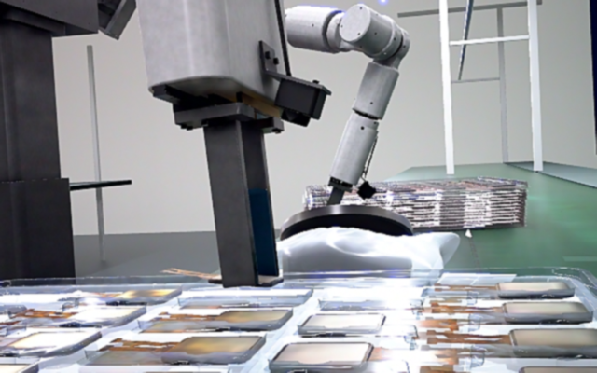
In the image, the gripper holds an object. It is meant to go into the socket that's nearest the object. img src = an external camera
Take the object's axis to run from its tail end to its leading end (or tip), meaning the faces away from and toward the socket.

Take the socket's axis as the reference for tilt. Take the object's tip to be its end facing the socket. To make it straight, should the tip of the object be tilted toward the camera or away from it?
The tip should be tilted 2° away from the camera.

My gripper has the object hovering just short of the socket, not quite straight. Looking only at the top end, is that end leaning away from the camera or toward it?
Away from the camera.

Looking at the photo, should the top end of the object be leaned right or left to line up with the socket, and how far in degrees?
Left, 6°

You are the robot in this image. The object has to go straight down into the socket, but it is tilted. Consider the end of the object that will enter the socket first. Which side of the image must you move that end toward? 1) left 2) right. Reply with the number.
2
